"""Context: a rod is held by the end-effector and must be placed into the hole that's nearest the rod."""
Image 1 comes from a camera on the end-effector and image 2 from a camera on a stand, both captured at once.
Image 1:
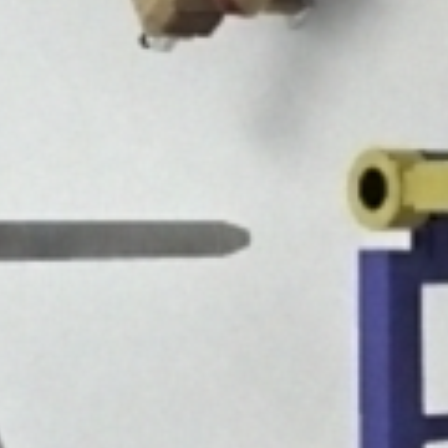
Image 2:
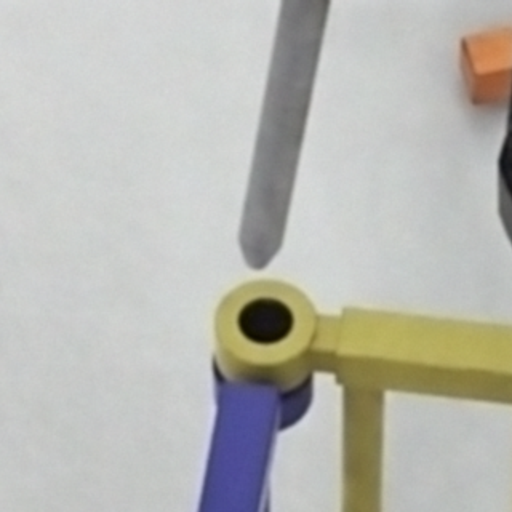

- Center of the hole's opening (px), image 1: (372, 188)
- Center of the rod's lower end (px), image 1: (243, 238)
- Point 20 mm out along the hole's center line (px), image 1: (278, 187)
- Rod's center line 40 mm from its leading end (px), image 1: (43, 240)
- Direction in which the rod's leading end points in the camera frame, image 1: [0.80, 0.03, 0.60]
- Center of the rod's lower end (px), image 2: (256, 259)
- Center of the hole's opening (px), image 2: (265, 321)
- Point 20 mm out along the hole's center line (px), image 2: (264, 238)
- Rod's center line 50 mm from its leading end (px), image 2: (298, 39)
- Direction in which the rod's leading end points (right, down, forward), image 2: [-0.13, 0.51, 0.85]
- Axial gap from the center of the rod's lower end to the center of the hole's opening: 27.2 mm
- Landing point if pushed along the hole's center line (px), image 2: (258, 371)
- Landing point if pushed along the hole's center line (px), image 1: (373, 237)
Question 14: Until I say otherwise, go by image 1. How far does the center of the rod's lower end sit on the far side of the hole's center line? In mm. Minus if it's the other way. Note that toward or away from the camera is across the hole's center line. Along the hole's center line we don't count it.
-0.3
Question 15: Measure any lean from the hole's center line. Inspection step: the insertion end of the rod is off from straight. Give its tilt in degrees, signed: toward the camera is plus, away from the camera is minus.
-6°
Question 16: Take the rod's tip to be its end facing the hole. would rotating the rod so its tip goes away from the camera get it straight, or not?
no
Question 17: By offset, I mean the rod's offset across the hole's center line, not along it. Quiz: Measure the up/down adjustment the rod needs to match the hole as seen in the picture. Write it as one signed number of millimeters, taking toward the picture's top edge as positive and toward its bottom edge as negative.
+8.2 mm
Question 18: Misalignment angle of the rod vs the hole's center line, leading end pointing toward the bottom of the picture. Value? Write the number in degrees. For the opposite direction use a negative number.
0
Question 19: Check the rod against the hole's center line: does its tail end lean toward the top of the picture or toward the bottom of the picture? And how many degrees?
0 degrees
